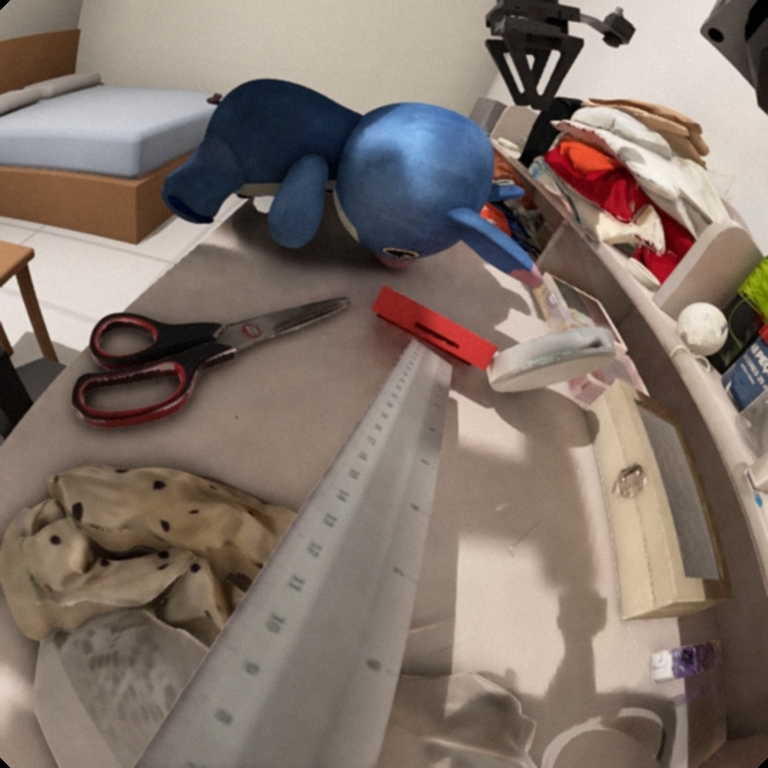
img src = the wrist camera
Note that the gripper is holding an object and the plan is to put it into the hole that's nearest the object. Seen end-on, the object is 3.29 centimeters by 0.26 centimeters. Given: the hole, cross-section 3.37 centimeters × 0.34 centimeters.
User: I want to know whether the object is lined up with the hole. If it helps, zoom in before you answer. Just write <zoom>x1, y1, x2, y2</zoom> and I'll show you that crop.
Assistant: <zoom>370, 300, 490, 420</zoom>
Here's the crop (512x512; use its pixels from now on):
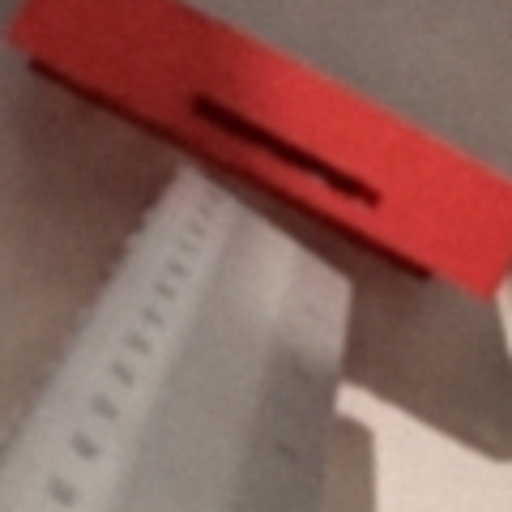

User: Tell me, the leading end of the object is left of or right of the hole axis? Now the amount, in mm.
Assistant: Left, 3.4 mm

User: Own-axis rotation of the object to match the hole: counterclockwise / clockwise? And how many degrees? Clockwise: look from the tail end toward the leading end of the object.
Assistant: Counterclockwise, 6.9°

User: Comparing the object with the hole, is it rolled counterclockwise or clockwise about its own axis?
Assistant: Clockwise

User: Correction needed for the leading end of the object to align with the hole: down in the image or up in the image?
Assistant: Up

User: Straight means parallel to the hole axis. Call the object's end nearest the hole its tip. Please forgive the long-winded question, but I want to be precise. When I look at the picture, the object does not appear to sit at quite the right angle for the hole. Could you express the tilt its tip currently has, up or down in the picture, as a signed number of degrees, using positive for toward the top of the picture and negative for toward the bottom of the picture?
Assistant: +8.8°

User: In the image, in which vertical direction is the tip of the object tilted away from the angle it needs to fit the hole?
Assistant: Up

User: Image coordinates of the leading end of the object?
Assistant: (263,228)

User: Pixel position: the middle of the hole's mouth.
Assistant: (285,152)

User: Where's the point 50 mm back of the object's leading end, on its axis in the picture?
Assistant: (229,326)

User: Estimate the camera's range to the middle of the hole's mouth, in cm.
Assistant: 24.8 cm

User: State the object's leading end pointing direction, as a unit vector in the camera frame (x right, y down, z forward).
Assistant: [0.21, -0.33, 0.92]

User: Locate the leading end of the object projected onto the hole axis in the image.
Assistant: (286,152)

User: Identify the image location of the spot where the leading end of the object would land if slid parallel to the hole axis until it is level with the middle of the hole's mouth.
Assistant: (263,226)
